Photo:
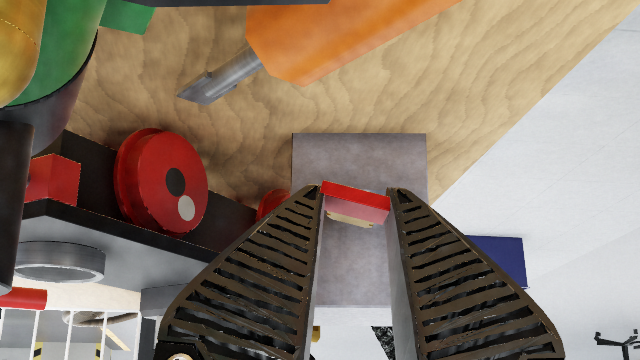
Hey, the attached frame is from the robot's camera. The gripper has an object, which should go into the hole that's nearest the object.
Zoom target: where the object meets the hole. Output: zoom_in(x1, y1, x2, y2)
zoom_in(300, 130, 460, 290)
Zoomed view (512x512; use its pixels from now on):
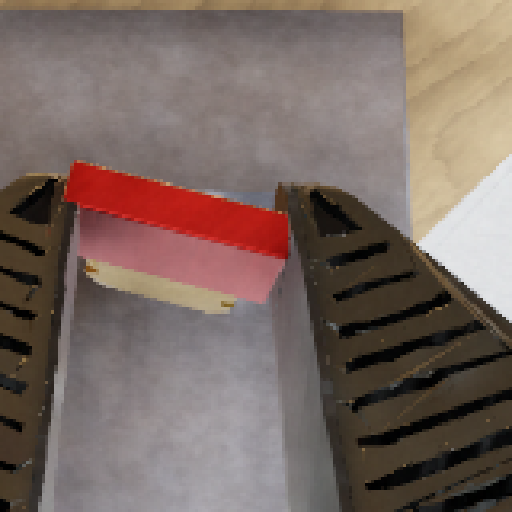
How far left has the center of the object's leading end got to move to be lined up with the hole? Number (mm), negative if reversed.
-1
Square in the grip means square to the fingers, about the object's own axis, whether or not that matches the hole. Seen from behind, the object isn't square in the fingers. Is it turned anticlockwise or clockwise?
clockwise
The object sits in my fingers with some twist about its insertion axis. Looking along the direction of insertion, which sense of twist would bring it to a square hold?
Counterclockwise
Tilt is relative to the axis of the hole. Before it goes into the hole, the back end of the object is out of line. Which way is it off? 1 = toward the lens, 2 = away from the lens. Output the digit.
1
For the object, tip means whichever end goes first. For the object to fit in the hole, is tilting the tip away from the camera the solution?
No
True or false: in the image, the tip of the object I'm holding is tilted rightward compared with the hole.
False
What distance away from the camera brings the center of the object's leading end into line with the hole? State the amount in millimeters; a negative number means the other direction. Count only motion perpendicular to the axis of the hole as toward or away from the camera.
+9
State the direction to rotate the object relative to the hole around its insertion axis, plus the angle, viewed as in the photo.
counterclockwise, 14°
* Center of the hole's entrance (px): (177, 219)
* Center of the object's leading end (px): (159, 285)
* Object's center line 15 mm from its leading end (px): (169, 247)
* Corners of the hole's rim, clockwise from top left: (72, 189), (282, 191), (283, 248), (71, 247)
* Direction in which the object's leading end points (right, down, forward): [-0.01, 0.24, 0.97]
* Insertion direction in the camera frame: [0.02, 0.33, 0.94]
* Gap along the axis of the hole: 10 mm
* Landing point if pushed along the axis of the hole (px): (157, 317)
